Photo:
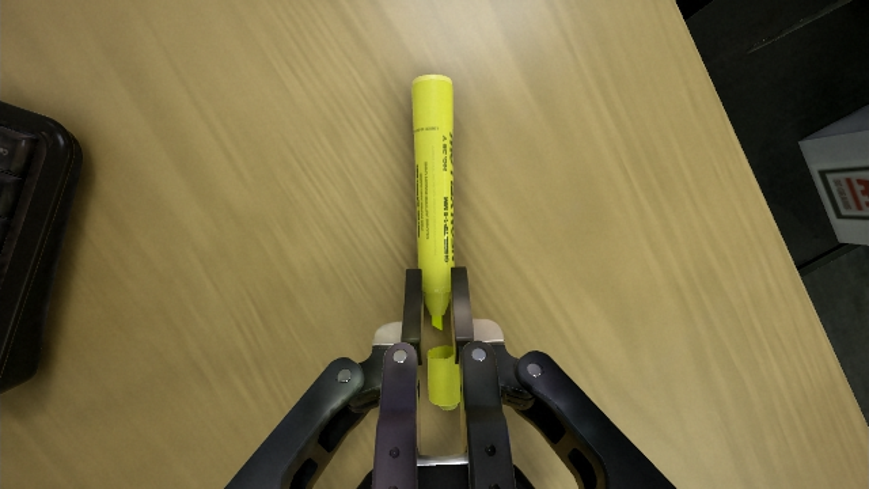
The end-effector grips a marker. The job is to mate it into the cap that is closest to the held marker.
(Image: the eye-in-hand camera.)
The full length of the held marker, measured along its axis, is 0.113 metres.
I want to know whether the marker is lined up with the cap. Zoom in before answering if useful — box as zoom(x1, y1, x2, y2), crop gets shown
zoom(370, 260, 510, 400)
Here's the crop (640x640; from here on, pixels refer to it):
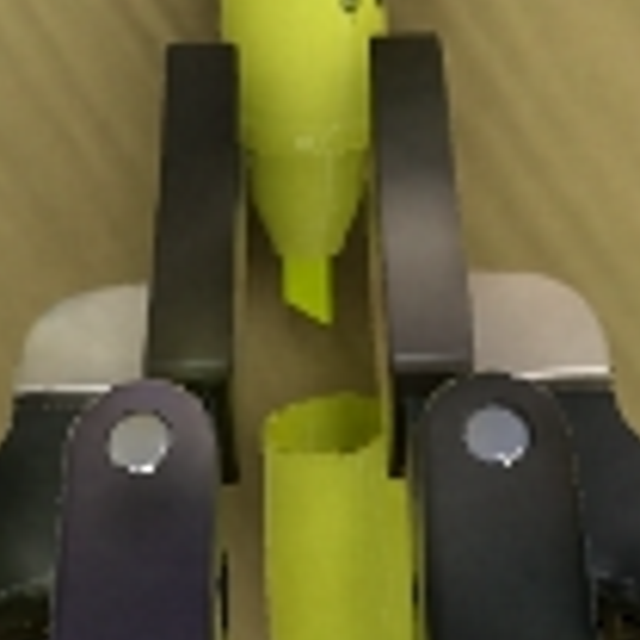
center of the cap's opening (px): (329, 424)
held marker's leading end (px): (318, 320)
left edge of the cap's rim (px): (269, 432)
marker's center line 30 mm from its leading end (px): (312, 37)
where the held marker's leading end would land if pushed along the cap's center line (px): (332, 431)
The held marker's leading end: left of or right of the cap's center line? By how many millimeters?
right, 0.2 mm
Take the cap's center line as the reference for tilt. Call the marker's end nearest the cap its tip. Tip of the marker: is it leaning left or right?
Left.
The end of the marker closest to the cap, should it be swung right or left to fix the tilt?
It should be swung right.
